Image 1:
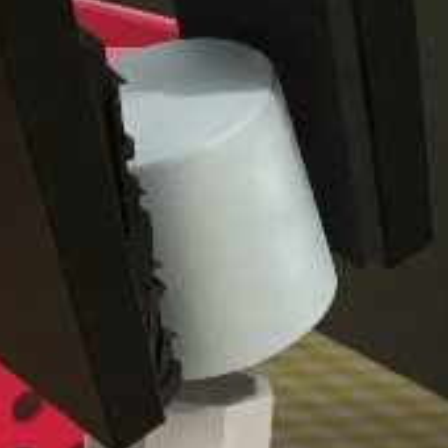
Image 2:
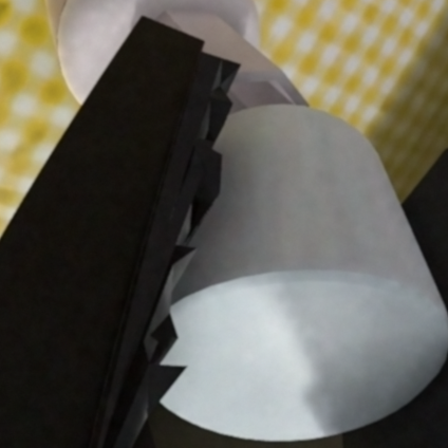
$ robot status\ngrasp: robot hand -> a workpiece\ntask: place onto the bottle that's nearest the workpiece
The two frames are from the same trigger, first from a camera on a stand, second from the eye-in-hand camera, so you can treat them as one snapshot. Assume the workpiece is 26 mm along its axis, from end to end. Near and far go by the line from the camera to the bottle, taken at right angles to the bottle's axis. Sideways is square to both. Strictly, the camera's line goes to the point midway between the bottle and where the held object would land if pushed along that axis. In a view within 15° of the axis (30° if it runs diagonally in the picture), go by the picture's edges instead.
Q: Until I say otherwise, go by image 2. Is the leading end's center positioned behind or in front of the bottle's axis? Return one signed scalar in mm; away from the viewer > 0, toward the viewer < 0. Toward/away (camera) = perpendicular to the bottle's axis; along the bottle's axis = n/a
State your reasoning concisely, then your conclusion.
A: Image 2: leading end at (279, 198), bottle at (241, 140)
Image 1: leading end at (219, 309), bottle at (181, 381)
Let g be the gap along the axis, d the offset away from image 2's camera, and s the offset to the right in image 2
s ≈ -1.2 mm
In image 2 it looks 8.3 mm out along the axis: 0.69 g + 0.73 d + 0.01 s = 8.3
In image 1 it looks 7.9 mm out along the axis: 0.97 g + 0.24 s = 7.9
Solving: g = 8.4 mm, d = 3.4 mm
Answer: 3.4
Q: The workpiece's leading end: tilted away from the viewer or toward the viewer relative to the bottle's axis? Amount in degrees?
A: 21 deg away
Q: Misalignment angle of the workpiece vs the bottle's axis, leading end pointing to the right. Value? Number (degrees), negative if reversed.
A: 20
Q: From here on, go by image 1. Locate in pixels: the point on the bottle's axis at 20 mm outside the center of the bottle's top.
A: (194, 197)
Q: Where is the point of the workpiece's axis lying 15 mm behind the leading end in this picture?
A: (180, 190)
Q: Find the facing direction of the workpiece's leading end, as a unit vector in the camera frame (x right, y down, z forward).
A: [0.23, 0.80, 0.55]
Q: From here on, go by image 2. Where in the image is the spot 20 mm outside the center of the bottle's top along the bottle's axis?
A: (332, 240)
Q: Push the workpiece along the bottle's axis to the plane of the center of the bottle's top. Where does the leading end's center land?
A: (246, 160)
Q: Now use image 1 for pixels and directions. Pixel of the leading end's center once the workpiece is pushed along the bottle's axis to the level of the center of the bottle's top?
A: (213, 386)
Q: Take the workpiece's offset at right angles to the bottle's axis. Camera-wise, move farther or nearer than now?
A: Farther
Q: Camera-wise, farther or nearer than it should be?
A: Nearer
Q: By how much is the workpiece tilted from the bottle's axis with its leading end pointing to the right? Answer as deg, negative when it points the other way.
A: 19
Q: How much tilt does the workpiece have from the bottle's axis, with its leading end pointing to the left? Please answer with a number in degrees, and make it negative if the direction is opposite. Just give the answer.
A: -19
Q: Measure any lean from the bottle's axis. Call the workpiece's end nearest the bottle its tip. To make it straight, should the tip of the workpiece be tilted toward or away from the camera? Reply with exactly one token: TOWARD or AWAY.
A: TOWARD
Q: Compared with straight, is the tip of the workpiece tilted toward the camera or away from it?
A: The tip is tilted 21° away from the camera.
